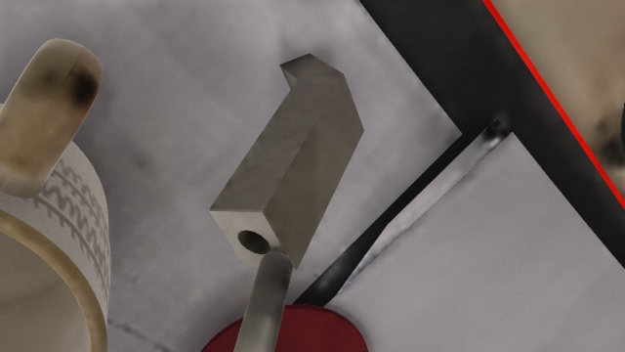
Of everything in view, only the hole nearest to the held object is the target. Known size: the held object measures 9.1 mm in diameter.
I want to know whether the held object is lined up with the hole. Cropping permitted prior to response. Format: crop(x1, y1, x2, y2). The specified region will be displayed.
crop(190, 152, 390, 352)
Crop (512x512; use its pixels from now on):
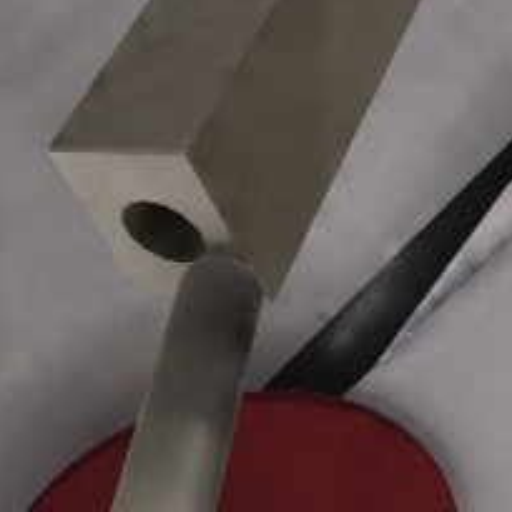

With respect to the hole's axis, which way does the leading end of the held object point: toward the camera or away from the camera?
Away

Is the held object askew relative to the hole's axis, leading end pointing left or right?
Left

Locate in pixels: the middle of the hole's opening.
[163, 232]

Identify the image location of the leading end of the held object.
[223, 285]

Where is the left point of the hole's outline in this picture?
[121, 209]

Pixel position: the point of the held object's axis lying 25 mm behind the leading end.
[172, 478]

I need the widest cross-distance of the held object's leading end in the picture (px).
85 px

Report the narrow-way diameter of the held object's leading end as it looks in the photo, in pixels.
60 px

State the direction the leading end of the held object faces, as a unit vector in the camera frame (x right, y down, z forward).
[0.13, -0.57, 0.81]

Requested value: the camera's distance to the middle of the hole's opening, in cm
14.9 cm

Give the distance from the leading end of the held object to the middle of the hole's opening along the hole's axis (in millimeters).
2.5 mm

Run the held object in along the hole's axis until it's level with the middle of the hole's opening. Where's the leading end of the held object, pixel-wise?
[232, 266]
